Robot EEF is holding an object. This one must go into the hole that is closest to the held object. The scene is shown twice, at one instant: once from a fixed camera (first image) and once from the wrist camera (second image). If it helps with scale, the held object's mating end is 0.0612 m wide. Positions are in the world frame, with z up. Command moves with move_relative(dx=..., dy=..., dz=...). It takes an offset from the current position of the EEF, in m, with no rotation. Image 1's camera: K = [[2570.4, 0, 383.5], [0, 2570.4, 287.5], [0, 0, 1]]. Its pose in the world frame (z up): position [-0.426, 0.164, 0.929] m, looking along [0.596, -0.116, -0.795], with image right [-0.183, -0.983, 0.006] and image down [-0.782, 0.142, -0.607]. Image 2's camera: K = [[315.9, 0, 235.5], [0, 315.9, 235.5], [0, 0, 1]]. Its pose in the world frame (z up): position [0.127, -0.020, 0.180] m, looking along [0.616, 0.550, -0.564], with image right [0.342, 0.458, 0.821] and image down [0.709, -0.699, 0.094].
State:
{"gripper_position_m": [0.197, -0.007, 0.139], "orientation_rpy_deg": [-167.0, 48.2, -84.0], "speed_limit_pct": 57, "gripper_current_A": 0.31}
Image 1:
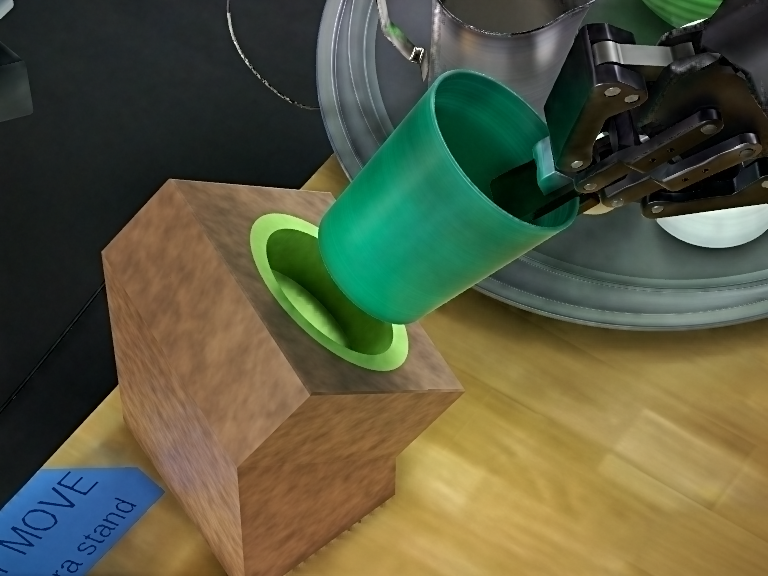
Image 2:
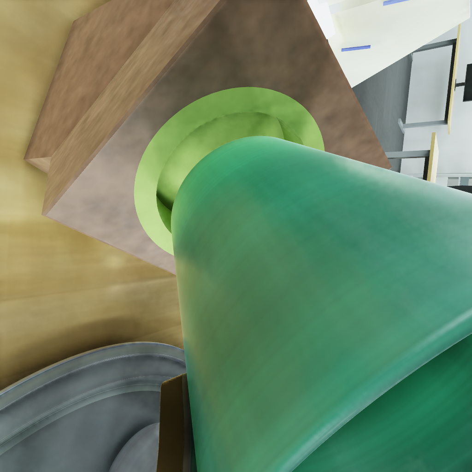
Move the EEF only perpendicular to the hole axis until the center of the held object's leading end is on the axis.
move_relative(dx=0.005, dy=0.002, dz=0.000)

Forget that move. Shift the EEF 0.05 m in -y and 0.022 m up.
move_relative(dx=0.000, dy=-0.050, dz=0.022)
